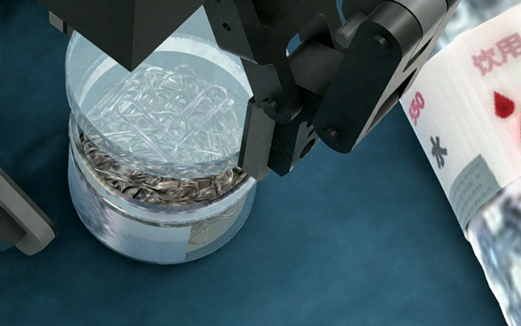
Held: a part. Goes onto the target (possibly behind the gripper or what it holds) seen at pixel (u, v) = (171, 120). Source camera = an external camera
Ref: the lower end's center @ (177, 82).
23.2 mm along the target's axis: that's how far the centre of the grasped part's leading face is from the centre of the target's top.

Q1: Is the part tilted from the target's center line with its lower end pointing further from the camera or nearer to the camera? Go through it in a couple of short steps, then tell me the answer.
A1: If it were straight, the part would be seen about 28° from end-on
It's seen about 34° from end-on
Its tail end leans 34 - 28 = 6° further from the camera, so its lower end points nearer to the camera
Final answer: nearer
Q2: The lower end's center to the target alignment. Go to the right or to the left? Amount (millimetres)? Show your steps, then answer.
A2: Lower end at (177, 82), target at (171, 120)
Gap along the axis ≈ 23.2 mm
Pushed straight on, it lands at (171, 120)
Its miss has a component of 0.1 px to the right
Scale that way ≈ 3.51 px/mm
Offset = 0.1 / 3.51 = 0.0 mm
Final answer: 0.0 mm
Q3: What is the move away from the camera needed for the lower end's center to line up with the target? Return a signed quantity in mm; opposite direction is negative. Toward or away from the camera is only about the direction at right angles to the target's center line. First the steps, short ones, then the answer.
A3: Lower end at (177, 82), target at (171, 120)
Gap along the axis ≈ 23.2 mm
Pushed straight on, it lands at (171, 120)
Its miss has a component of 0.0 px nearer to the camera
Scale that way ≈ 3.13 px/mm
Offset = 0.0 / 3.13 = 0.0 mm
Final answer: 0.0
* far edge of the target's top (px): (184, 32)
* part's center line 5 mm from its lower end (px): (178, 72)
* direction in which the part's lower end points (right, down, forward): [-0.12, 0.52, 0.85]
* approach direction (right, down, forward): [-0.11, 0.42, 0.90]
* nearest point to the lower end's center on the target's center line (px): (177, 82)
